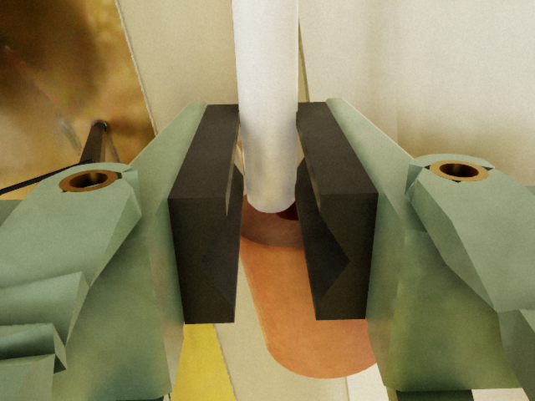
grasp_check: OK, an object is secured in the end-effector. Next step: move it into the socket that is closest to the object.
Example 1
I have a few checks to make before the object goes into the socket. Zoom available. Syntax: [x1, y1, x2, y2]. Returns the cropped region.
[140, 0, 450, 310]
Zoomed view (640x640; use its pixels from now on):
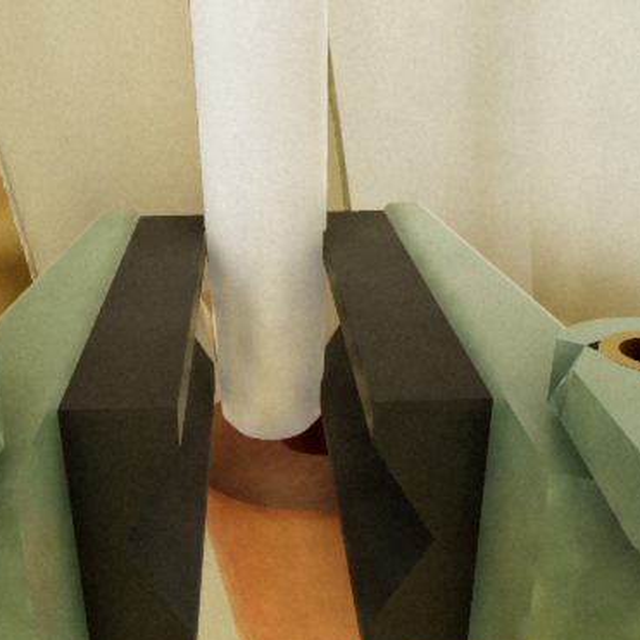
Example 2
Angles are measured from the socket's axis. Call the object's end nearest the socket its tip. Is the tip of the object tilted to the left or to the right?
The tip is tilted to the left.
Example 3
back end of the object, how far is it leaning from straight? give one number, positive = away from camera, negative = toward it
-5.4°
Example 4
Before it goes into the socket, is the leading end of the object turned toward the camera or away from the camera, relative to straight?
away
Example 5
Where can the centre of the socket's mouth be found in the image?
(343,417)
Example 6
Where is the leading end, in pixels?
(272,416)
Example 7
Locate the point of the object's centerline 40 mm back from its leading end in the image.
(260,69)
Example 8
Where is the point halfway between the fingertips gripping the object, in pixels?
(264,308)
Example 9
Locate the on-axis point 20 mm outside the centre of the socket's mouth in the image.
(314,261)
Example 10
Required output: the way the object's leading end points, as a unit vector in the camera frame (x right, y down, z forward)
[0.04, 0.84, 0.54]
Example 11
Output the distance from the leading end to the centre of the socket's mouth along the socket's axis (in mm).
2.0 mm
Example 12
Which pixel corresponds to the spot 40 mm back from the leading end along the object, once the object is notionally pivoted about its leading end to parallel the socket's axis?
(193,72)
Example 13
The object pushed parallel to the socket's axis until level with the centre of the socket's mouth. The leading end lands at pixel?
(276,430)
